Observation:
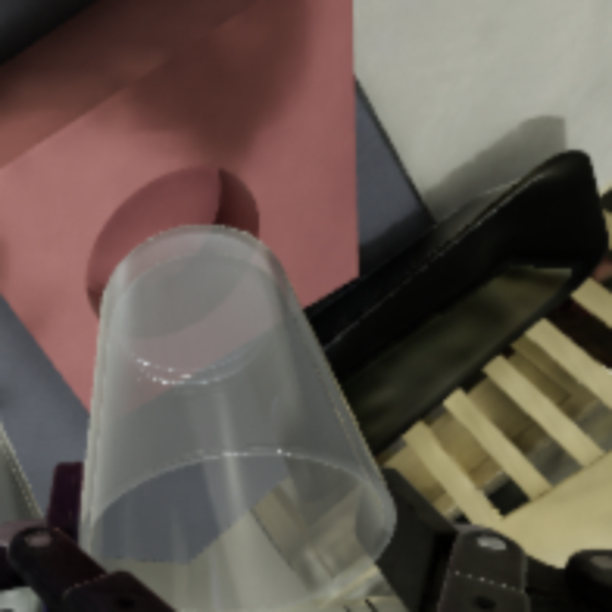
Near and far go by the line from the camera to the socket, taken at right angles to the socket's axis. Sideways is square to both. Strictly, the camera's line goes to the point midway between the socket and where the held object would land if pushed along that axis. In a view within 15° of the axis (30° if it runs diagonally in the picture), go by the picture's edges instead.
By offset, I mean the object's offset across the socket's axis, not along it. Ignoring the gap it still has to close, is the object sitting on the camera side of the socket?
No
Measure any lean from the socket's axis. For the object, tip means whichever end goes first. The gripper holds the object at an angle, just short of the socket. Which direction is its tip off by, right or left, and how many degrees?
Right, 16.1 degrees
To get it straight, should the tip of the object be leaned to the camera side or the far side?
Lean it 14.8° to the camera side.
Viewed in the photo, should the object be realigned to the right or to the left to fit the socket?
Right
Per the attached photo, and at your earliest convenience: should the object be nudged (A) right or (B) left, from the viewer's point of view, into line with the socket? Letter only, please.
A
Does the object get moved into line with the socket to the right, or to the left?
right
